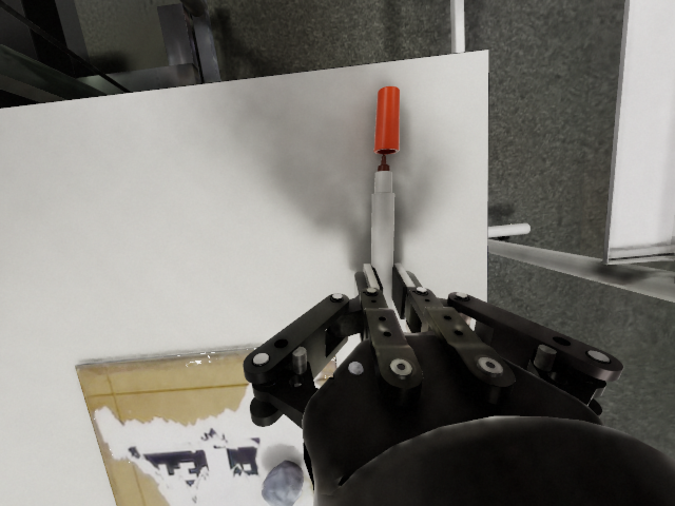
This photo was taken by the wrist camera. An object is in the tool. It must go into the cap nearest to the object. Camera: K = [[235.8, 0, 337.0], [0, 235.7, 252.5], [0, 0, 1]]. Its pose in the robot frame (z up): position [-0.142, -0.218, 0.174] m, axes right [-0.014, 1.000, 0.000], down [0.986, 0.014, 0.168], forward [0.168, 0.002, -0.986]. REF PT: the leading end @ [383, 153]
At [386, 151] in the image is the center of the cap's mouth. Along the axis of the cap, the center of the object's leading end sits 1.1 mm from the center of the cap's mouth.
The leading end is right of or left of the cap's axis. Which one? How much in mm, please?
Left, 1.6 mm
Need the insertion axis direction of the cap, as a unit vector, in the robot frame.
[-1.00, -0.01, 0.00]
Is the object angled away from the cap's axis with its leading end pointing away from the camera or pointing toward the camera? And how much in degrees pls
Away, 2.7°
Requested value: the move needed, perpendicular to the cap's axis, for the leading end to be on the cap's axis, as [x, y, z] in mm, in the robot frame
[0.0, 1.6, 0.2]
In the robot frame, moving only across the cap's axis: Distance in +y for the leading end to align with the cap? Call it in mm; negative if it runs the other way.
1.6
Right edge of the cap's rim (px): [395, 151]
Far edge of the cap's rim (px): [386, 153]
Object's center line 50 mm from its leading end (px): [382, 229]
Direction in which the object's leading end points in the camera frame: [-0.01, -0.99, -0.12]
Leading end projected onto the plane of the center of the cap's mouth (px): [383, 151]
